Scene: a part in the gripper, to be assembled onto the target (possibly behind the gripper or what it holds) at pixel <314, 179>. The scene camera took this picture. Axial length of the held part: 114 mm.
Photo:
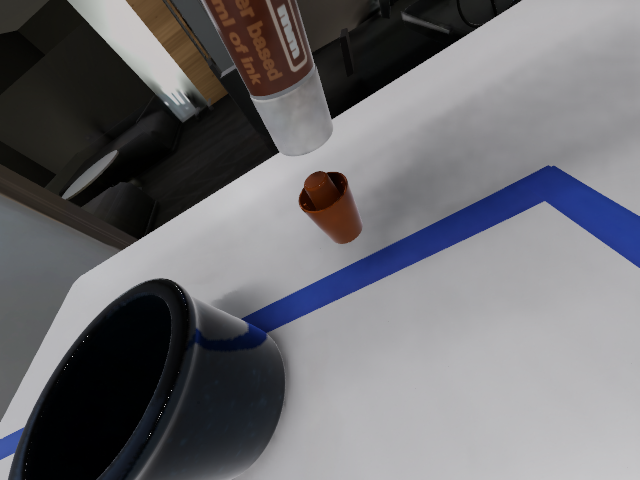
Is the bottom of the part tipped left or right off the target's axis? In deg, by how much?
left, 7 deg
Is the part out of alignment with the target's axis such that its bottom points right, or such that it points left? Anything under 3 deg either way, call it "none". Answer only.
left
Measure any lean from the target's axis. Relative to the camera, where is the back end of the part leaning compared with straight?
Toward the camera
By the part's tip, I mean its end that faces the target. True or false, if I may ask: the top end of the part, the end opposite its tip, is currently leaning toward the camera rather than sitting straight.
True
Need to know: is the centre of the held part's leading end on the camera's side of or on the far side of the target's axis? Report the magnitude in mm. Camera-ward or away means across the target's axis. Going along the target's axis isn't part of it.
far side, 3.9 mm
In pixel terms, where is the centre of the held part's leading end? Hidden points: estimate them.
(304, 136)
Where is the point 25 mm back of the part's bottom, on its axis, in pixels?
(264, 36)
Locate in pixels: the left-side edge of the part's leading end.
(278, 150)
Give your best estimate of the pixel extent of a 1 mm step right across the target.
3.1
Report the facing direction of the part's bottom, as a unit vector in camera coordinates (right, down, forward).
[0.30, 0.53, 0.79]
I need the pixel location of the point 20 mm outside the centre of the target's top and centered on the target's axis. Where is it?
(281, 125)
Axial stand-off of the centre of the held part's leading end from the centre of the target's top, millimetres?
12.0 mm
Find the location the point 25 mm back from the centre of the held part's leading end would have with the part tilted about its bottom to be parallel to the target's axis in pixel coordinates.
(251, 42)
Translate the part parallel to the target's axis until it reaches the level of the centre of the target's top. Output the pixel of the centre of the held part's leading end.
(321, 166)
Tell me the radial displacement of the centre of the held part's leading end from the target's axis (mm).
5.7 mm
